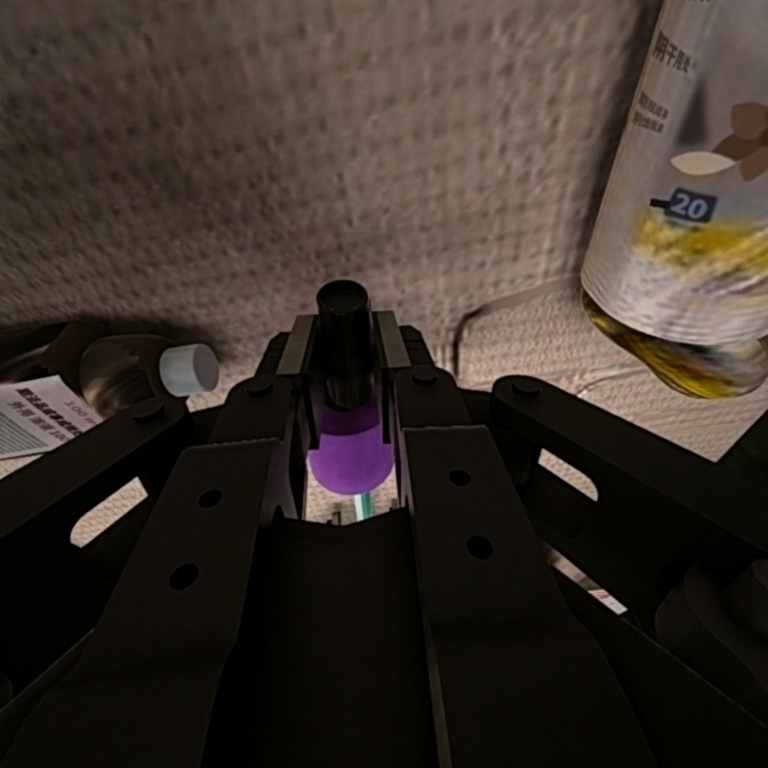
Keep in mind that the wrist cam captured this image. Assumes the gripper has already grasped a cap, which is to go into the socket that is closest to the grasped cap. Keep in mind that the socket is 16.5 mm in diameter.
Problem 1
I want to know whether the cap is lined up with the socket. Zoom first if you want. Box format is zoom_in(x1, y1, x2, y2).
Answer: zoom_in(240, 240, 440, 440)
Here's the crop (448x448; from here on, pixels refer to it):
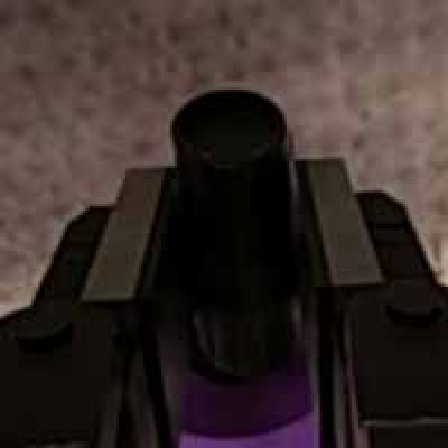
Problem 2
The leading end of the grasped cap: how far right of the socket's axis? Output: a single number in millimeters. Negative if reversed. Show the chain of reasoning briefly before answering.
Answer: Leading end at (250, 336), socket at (235, 345)
Gap along the axis ≈ 1.5 mm
Pushed straight in, it lands at (250, 342)
Its miss has a component of 15.7 px right
Scale that way ≈ 6.22 px/mm
Offset = 15.7 / 6.22 = 2.5 mm
Answer: 2.5
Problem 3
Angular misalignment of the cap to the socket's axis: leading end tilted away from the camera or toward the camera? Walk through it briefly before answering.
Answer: If it were straight, the cap would be seen about 43° from end-on
It's seen about 34° from end-on
Its tail end leans 43 - 34 = 9° toward the camera, so its leading end points away from the camera
Answer: Away
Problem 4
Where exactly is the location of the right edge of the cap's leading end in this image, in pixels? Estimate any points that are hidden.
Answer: (299, 331)
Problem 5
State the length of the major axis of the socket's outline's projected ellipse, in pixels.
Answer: 103
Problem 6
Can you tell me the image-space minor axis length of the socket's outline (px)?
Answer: 75
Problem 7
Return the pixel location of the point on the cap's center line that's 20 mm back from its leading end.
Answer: (242, 256)
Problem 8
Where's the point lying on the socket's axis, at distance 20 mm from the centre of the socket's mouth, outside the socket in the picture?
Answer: (223, 250)
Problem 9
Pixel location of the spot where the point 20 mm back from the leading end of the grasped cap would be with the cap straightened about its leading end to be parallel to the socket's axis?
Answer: (240, 240)
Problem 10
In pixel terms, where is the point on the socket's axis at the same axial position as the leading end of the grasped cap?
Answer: (234, 339)
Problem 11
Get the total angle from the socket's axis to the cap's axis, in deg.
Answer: 9
